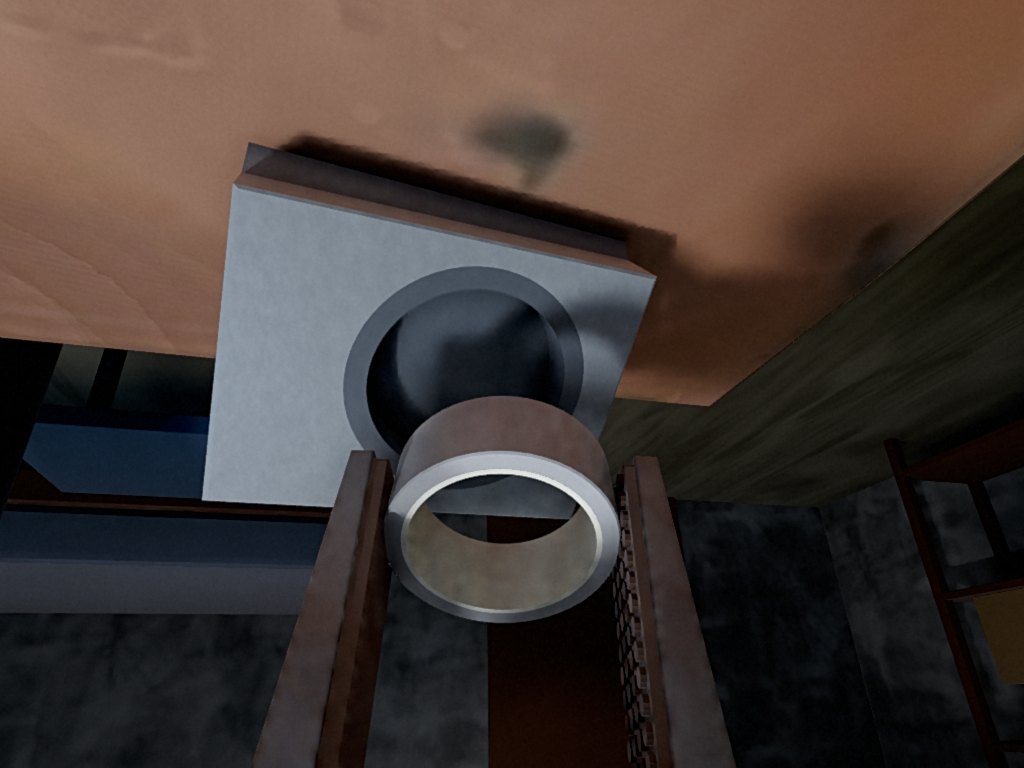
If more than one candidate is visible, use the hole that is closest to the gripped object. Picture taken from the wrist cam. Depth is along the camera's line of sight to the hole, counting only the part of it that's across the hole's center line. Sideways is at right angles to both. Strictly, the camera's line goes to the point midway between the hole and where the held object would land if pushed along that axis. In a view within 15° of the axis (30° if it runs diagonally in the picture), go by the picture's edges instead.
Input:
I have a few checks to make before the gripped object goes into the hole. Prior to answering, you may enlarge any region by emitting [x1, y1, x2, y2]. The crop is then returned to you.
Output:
[210, 180, 720, 690]
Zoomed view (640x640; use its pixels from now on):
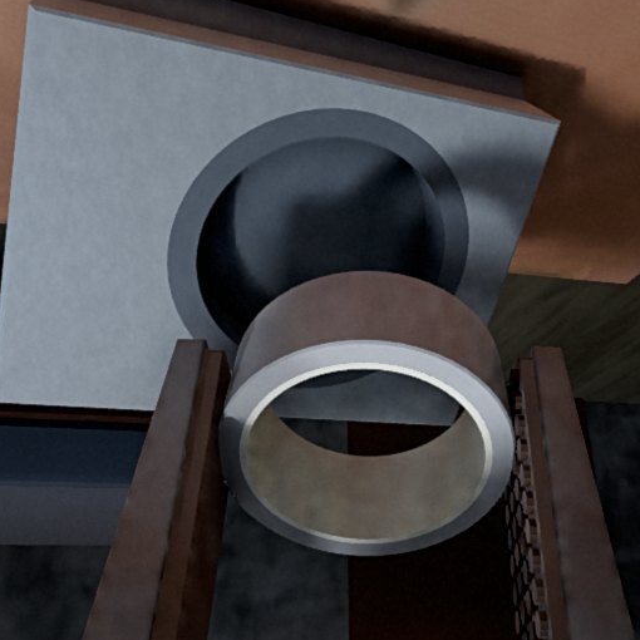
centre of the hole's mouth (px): x=325, y=259
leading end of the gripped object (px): x=368, y=381
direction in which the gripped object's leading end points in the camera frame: [0.01, -0.53, 0.85]
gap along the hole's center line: 19.0 mm
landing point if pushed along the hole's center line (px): x=342, y=326
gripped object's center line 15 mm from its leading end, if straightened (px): x=393, y=434
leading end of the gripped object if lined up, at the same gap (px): x=351, y=308
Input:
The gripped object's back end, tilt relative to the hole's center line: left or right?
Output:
left
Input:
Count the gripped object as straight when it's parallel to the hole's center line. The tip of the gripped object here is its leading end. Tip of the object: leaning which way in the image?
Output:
Right
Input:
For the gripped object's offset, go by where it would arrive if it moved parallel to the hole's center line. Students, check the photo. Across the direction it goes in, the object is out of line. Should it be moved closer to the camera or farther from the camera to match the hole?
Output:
Closer
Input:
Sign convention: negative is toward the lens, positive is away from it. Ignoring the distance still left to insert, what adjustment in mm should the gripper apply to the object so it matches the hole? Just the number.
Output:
-14.9
